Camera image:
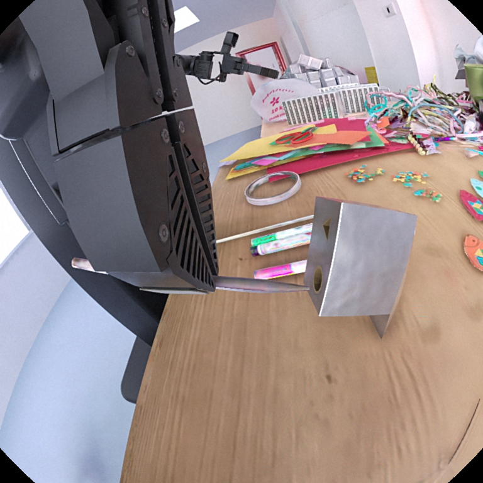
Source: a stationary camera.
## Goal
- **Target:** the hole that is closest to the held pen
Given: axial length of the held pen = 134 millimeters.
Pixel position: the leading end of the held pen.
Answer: [308, 288]
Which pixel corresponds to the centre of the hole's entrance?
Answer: [317, 279]
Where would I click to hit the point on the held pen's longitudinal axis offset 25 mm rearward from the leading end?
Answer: [258, 285]
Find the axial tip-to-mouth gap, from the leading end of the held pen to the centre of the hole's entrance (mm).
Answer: 4.1
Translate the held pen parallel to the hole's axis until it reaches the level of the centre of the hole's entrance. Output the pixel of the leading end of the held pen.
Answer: [316, 288]
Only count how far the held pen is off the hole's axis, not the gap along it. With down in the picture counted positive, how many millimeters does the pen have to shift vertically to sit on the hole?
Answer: -4.7 mm
